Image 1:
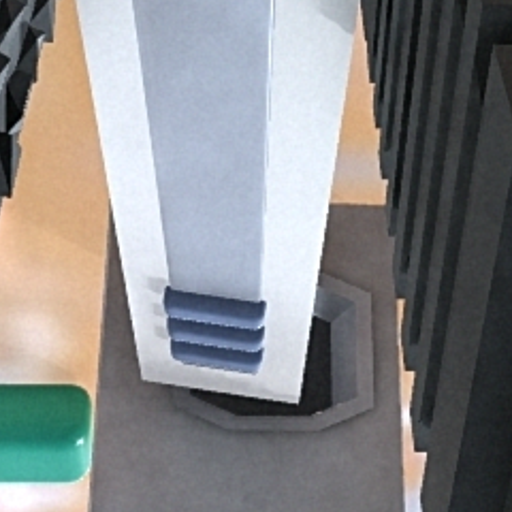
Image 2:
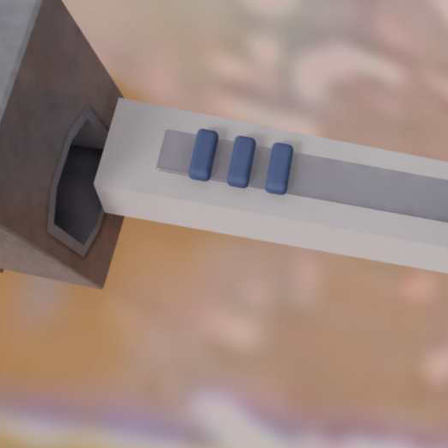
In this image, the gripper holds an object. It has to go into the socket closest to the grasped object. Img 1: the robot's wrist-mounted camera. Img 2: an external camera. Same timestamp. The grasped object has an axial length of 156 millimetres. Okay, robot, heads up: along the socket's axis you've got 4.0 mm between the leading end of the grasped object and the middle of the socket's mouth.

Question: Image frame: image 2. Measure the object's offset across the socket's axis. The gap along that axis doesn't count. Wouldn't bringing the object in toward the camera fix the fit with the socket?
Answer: Yes
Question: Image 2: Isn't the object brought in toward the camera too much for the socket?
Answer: No
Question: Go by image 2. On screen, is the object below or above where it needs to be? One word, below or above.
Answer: above
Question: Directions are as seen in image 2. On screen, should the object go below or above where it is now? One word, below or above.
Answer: below
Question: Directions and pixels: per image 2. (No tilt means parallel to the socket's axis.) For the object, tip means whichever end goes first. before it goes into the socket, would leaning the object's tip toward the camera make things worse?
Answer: yes
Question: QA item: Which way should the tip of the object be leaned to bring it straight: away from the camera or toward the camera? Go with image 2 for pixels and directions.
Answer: The tip should be leaned 12° away from the camera.
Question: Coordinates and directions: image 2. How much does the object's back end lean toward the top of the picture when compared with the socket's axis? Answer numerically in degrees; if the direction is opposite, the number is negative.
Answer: -1
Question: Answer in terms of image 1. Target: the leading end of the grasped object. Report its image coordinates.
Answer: (226, 349)
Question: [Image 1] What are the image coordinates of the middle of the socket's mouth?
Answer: (274, 347)
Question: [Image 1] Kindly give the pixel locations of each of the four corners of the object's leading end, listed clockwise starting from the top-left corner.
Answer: (159, 298), (308, 320), (298, 403), (142, 380)
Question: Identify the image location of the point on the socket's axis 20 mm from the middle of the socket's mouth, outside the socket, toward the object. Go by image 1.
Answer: (291, 329)
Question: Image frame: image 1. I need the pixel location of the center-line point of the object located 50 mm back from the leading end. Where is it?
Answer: (222, 172)
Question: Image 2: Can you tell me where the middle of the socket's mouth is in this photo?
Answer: (85, 184)
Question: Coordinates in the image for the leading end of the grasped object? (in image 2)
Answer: (111, 156)
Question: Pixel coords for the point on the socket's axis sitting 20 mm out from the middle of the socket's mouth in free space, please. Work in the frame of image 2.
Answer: (182, 200)
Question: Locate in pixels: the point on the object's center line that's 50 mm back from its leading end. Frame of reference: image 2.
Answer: (367, 202)
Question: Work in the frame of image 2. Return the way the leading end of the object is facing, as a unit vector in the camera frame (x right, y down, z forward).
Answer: [-0.99, -0.17, -0.02]
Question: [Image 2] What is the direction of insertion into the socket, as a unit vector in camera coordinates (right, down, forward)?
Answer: [-0.96, -0.20, 0.19]
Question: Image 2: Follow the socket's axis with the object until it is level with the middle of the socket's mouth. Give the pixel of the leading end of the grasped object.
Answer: (92, 153)
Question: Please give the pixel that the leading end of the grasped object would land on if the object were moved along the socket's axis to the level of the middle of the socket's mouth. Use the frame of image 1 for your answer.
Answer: (225, 352)
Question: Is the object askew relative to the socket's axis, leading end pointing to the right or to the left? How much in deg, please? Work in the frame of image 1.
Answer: right, 4 deg
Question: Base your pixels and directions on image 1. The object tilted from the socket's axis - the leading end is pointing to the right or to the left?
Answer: right
